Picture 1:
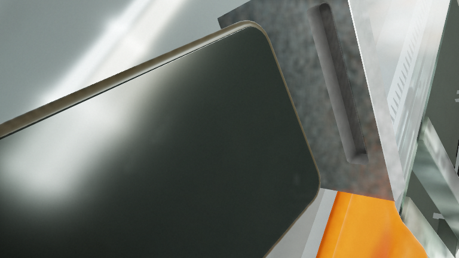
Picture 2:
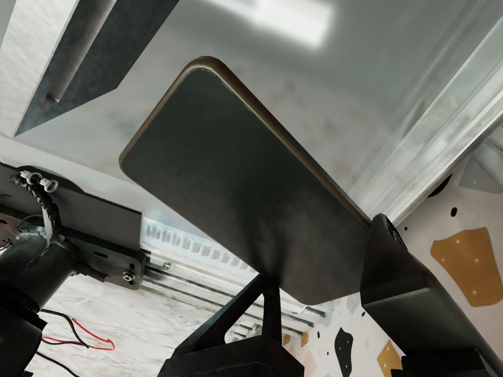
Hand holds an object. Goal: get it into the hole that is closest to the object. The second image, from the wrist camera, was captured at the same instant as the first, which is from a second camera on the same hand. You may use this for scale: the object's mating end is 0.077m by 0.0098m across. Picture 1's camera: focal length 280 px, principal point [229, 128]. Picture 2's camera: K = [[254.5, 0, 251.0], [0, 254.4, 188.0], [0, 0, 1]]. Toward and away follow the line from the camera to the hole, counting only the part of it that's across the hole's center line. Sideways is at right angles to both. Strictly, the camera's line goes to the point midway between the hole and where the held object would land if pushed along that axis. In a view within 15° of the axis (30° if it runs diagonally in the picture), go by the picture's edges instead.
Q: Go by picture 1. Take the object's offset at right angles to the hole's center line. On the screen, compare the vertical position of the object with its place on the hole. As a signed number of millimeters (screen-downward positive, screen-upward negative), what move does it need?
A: +5.9 mm
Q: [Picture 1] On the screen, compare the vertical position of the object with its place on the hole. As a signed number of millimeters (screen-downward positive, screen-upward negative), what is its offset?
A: -5.9 mm
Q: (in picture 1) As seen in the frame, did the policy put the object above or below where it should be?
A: Above
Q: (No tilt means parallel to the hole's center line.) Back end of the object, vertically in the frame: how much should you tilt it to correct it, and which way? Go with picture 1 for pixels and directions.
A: 2.3°, up
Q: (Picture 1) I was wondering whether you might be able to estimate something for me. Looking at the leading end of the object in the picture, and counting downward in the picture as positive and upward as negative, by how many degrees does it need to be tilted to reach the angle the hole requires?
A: +2.3°
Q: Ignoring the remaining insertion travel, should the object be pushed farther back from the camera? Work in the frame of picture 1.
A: No.
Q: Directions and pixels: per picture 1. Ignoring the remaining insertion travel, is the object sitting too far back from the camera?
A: Yes.
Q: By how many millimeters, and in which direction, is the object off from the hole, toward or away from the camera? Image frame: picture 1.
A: 1.3 mm away from the camera
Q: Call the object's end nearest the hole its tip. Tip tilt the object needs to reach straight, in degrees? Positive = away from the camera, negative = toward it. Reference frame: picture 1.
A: +2.4°
